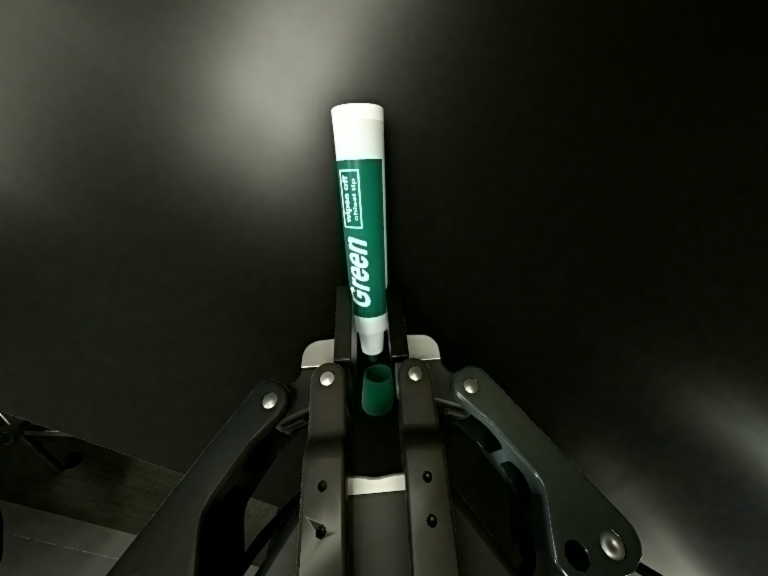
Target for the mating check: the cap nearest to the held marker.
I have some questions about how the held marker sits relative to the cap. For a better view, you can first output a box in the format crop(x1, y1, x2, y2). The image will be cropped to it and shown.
crop(320, 280, 440, 400)
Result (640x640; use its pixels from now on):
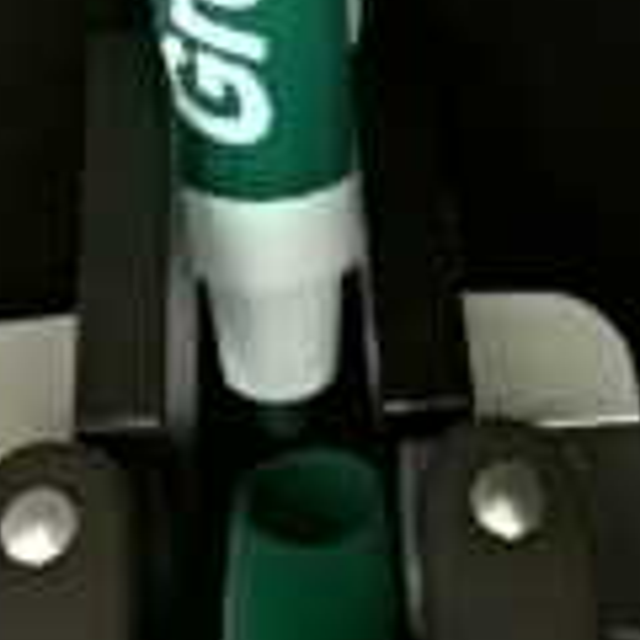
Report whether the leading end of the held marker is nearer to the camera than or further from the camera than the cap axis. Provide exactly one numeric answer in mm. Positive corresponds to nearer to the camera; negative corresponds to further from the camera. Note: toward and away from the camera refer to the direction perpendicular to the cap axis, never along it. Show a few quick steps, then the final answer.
Leading end at (284, 427), cap at (312, 497)
Gap along the axis ≈ 10.9 mm
Pushed straight in, it lands at (288, 513)
Its miss has a component of 14.7 px nearer to the camera
Scale that way ≈ 6.83 px/mm
Offset = 14.7 / 6.83 = 2.2 mm
Answer: +2.2
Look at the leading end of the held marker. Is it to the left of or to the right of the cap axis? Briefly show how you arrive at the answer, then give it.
Leading end at (284, 427), cap at (312, 497)
Gap along the axis ≈ 10.9 mm
Pushed straight in, it lands at (288, 513)
Its miss has a component of 25.1 px to the left
Scale that way ≈ 9.77 px/mm
Offset = 25.1 / 9.77 = 2.6 mm
Answer: left
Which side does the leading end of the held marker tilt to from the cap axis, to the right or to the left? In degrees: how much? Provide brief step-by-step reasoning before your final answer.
Leading end at (284, 427)
30 mm back along its center line: (267, 159)
If it were straight, that would be at (273, 158)
The difference has a component of 5.9 px to the left
At about 11.12 px/mm, that's 5.9 / 11.12 = 0.5 mm
Its back end leans asin(0.5 / 30) = 1° that way, so its leading end points to the right
Answer: 1 deg right
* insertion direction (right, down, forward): [0.02, 0.92, 0.40]
